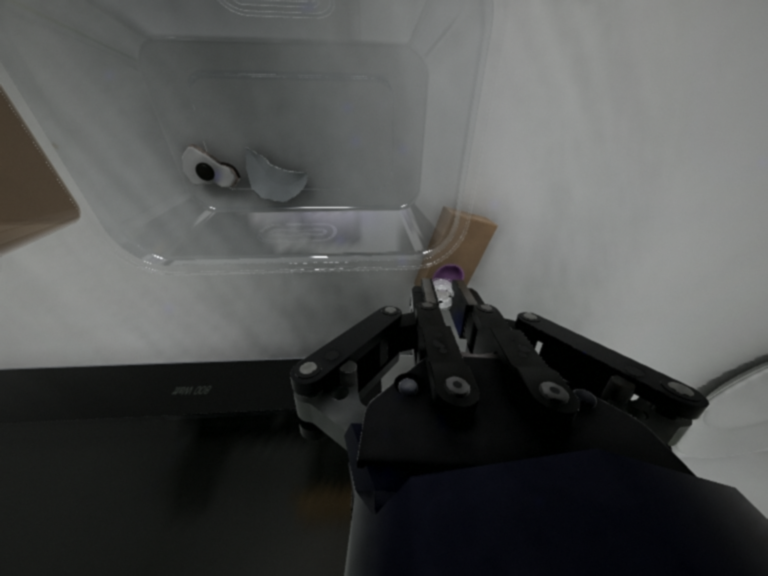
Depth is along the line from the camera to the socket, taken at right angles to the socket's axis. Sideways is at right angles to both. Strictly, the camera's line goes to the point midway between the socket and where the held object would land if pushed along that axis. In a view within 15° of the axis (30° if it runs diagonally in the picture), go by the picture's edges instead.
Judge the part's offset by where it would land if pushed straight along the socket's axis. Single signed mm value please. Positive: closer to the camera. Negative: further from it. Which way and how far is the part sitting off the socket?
6.3
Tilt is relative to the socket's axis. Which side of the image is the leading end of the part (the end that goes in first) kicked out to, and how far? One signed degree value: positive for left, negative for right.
-12°
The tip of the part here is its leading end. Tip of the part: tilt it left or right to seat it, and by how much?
Left by 12°
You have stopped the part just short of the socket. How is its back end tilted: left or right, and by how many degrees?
Left, 12°
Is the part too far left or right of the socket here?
left
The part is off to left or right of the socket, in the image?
Left
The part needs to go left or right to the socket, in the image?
Right
